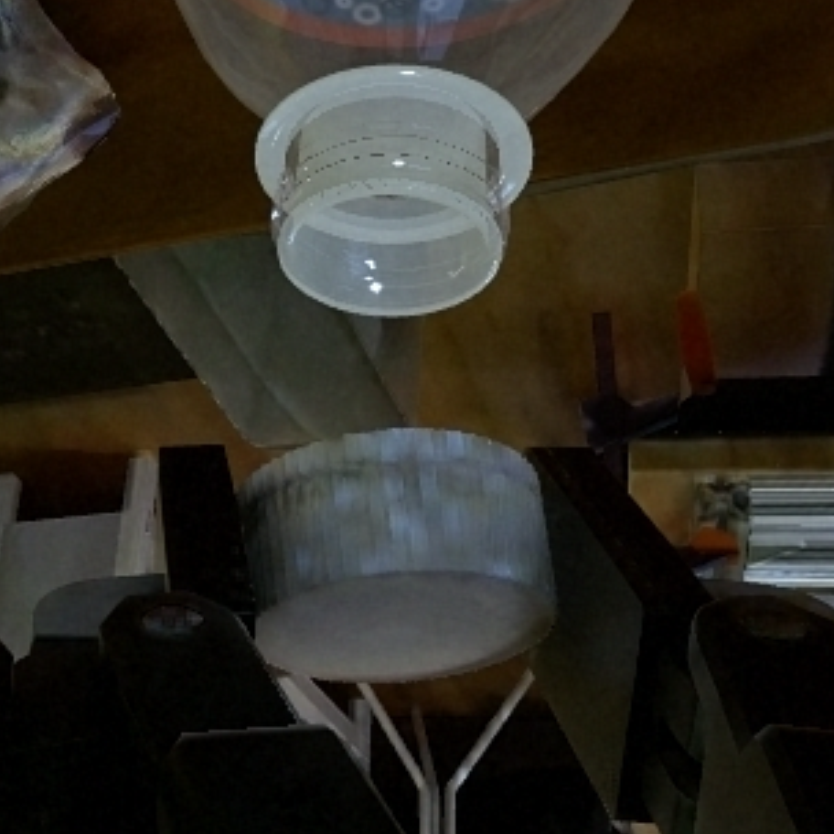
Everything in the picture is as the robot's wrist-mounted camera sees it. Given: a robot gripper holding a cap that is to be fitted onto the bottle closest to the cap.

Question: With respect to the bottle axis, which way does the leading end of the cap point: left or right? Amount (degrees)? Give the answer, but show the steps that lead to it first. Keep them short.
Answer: Leading end at (382, 497)
10 mm back along its center line: (394, 588)
If it were straight, that would be at (378, 587)
The difference has a component of 15.5 px right
At about 10.46 px/mm, that's 15.5 / 10.46 = 1.5 mm
Its back end leans asin(1.5 / 10) = 9° that way, so its leading end points left
Final answer: left, 9°

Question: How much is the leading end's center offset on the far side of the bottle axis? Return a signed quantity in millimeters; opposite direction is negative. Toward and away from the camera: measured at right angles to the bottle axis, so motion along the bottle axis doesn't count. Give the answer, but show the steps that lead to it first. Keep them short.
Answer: Leading end at (382, 497), bottle at (387, 256)
Gap along the axis ≈ 33.0 mm
Pushed straight on, it lands at (391, 235)
Its miss has a component of 21.0 px toward the camera
Scale that way ≈ 5.24 px/mm
Offset = 21.0 / 5.24 = 4.0 mm
Final answer: -4.0

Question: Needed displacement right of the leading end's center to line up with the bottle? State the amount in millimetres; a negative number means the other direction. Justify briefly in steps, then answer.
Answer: Leading end at (382, 497), bottle at (387, 256)
Gap along the axis ≈ 33.0 mm
Pushed straight on, it lands at (391, 235)
Its miss has a component of 3.1 px right
Scale that way ≈ 9.06 px/mm
Offset = 3.1 / 9.06 = 0.3 mm
Final answer: -0.3

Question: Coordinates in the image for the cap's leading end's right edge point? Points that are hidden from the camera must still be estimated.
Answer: (537, 485)

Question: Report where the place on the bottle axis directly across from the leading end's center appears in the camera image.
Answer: (378, 515)
